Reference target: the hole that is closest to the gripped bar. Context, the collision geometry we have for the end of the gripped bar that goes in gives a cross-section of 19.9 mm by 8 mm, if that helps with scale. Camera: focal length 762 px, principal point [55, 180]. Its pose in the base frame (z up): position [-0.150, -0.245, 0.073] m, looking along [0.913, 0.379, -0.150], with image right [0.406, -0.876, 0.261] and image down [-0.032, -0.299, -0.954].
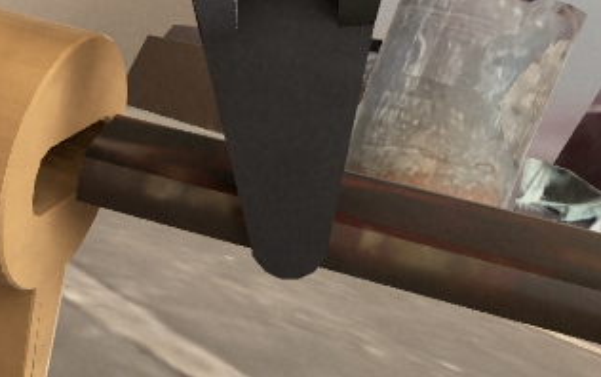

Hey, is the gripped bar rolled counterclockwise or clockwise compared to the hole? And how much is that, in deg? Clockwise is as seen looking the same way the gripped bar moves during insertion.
Counterclockwise, 1°
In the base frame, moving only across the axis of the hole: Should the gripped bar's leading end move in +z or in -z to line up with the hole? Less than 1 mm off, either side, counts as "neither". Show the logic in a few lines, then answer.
Move down in the image ≈ 2.5 mm, along [-0.12, 0.00, -0.99]
Move away from the camera ≈ -1.3 mm, along [0.99, 0.00, -0.12]
z: 2.5 × -0.99 + -1.3 × -0.12 = -2.3 mm
=> -z
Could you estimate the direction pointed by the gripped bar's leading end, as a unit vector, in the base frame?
[-0.17, 0.98, -0.04]
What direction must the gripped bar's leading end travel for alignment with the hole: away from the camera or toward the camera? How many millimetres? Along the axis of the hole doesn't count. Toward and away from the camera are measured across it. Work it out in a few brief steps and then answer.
Leading end at [98, 154], hole at [71, 165]
Gap along the axis ≈ 2.7 mm
Pushed straight in, it lands at [80, 149]
Its miss has a component of 3.4 px away from the camera
Scale that way ≈ 2.6 px/mm
Offset = 3.4 / 2.6 = 1.3 mm
=> Toward, 1.3 mm
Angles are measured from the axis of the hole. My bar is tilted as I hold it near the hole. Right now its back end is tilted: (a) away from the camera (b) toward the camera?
a
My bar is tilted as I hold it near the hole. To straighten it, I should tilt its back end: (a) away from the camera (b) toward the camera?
b
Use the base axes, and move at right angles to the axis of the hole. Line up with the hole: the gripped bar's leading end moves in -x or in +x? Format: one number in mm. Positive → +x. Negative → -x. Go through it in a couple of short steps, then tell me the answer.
Move down in the image ≈ 2.5 mm, along [-0.12, 0.00, -0.99]
Move away from the camera ≈ -1.3 mm, along [0.99, 0.00, -0.12]
x: 2.5 × -0.12 + -1.3 × 0.99 = -1.6 mm
=> -1.6
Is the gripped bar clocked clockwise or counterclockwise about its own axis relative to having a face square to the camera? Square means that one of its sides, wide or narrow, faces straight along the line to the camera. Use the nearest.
Counterclockwise
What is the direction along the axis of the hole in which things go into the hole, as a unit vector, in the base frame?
[0.00, 1.00, 0.00]
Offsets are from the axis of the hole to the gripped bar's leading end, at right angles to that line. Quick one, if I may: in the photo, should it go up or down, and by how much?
Down, 2.5 mm
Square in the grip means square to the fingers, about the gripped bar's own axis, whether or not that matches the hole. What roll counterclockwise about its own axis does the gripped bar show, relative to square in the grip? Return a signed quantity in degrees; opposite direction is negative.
+17
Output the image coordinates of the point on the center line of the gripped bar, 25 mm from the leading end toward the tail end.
[278, 201]
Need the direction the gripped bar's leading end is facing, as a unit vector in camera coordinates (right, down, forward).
[-0.94, -0.25, 0.22]
